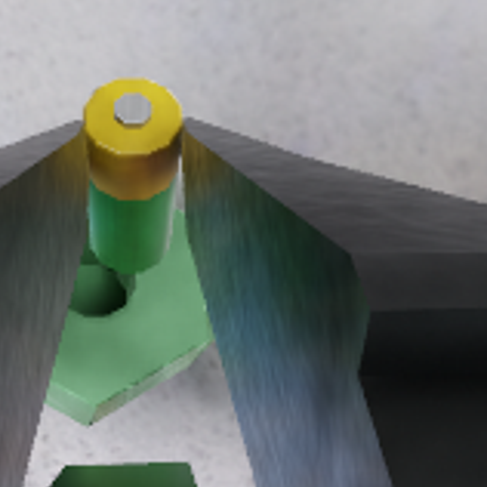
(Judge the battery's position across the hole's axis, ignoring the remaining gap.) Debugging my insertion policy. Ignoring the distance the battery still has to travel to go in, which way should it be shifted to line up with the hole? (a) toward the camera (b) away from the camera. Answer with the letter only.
a

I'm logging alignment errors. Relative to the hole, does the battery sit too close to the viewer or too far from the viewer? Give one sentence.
It sits too far from the viewer.

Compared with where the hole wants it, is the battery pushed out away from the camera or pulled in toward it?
Pushed out

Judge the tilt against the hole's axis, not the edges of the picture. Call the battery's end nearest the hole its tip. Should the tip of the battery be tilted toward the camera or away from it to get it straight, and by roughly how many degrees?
Away from the camera, 2°

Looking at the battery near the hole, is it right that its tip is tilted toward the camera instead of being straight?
Yes

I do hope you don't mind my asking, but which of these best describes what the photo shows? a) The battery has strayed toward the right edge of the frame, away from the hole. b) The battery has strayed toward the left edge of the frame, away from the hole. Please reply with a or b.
a

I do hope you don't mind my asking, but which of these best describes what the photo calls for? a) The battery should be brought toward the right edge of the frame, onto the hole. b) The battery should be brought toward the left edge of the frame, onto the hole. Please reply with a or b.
b

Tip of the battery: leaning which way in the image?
Right

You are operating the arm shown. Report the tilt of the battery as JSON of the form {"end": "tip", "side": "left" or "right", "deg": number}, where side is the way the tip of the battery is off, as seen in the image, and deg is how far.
{"end": "tip", "side": "right", "deg": 8}

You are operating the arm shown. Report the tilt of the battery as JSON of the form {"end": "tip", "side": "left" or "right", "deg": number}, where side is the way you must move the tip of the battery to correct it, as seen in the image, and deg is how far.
{"end": "tip", "side": "left", "deg": 8}
